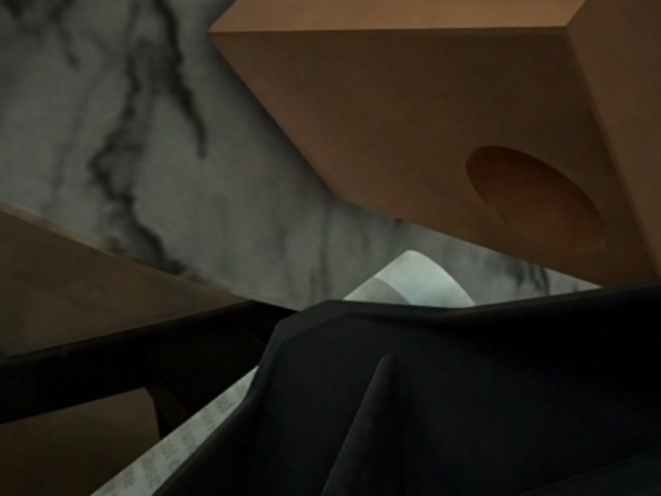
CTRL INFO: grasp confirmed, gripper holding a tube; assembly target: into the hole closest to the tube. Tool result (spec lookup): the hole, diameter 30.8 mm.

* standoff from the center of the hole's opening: 25 mm
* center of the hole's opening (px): (532, 201)

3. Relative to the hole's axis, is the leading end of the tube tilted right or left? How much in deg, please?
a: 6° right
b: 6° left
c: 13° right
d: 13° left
c
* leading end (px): (449, 307)
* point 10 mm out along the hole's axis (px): (503, 240)

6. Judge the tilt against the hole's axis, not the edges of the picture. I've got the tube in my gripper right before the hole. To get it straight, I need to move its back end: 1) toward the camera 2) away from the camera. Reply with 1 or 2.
2
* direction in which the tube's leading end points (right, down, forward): [0.79, -0.59, 0.20]
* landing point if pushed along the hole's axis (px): (520, 212)

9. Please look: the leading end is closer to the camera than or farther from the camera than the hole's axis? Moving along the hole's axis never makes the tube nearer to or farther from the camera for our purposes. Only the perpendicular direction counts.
farther

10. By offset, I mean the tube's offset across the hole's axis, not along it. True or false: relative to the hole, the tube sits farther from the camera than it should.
True
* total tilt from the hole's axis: 13°
